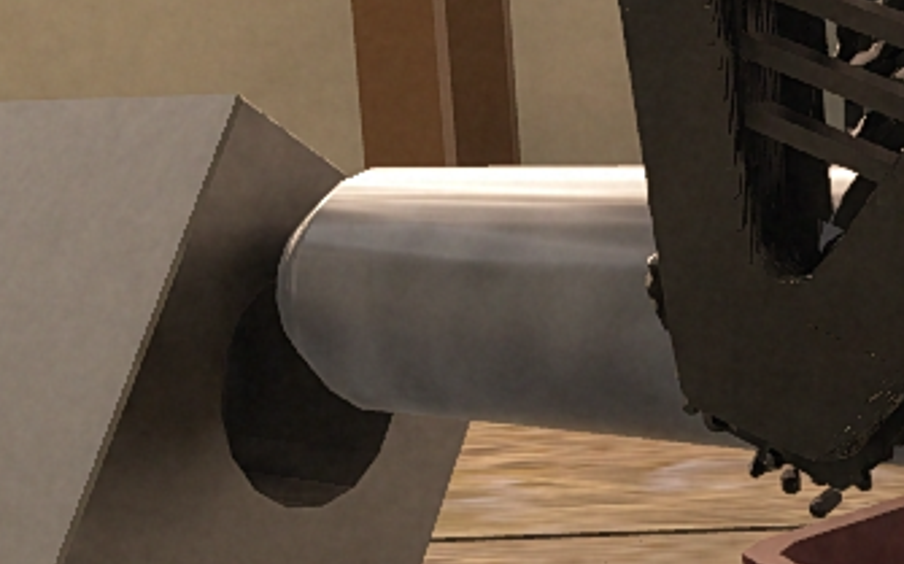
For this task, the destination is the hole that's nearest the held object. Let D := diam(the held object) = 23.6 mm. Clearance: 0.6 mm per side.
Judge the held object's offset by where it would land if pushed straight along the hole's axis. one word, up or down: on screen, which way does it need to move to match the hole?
down

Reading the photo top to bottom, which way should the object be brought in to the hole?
Toward the bottom

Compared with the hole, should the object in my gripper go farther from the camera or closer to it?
It should go farther from the camera.

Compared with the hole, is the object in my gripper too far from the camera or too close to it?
It's too close to the camera.
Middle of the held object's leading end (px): (327, 286)
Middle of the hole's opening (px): (312, 387)
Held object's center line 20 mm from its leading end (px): (476, 293)
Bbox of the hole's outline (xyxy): [221, 266, 396, 508]
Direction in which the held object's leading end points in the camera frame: [-0.75, -0.05, 0.66]
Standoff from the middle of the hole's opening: 3.0 mm
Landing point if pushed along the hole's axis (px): (306, 285)
